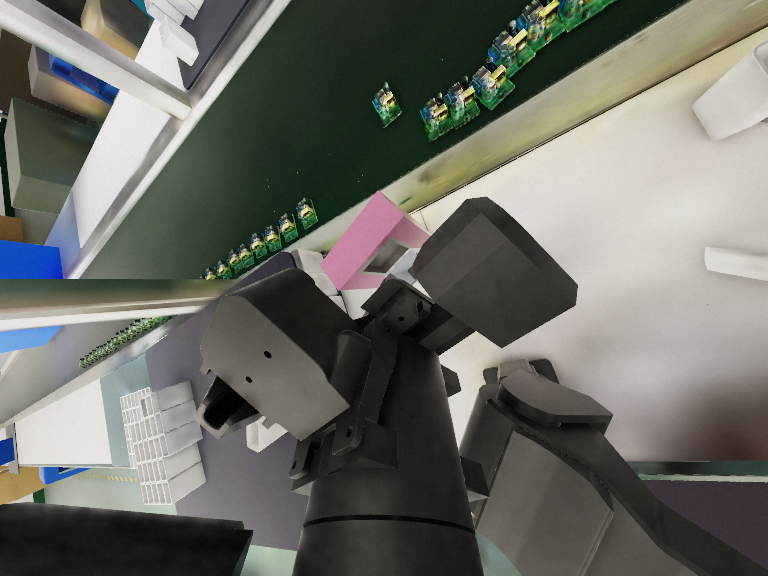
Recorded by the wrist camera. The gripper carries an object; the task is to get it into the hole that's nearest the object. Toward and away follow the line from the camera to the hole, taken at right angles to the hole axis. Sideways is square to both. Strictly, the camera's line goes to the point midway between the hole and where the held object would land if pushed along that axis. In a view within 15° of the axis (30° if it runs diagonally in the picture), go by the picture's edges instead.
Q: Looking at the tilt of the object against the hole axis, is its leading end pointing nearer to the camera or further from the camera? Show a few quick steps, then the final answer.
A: If it were straight, the object would be seen about 72° from end-on
It's seen about 76° from end-on
Its tail end leans 76 - 72 = 4° further from the camera, so its leading end points nearer to the camera
Answer: nearer

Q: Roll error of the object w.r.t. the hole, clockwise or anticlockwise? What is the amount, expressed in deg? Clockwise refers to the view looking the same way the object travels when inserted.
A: anticlockwise, 7°

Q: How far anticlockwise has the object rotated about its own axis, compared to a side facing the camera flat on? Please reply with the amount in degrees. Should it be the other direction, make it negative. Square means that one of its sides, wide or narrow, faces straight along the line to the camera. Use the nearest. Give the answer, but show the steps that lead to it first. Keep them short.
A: Across its leading end, its midline runs from (396, 271) to (420, 246)
Square to the camera, that would run from (394, 271) to (422, 247)
So it's rolled about 19° anticlockwise
Answer: 19
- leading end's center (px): (408, 259)
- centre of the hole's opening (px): (387, 259)
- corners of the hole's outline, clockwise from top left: (389, 240), (409, 248), (385, 273), (362, 271)
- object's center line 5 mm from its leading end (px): (411, 263)
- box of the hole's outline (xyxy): [362, 240, 409, 273]
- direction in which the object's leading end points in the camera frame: [-0.61, -0.76, 0.21]
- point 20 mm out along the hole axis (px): (400, 273)
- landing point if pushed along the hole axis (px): (398, 249)
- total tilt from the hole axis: 4°
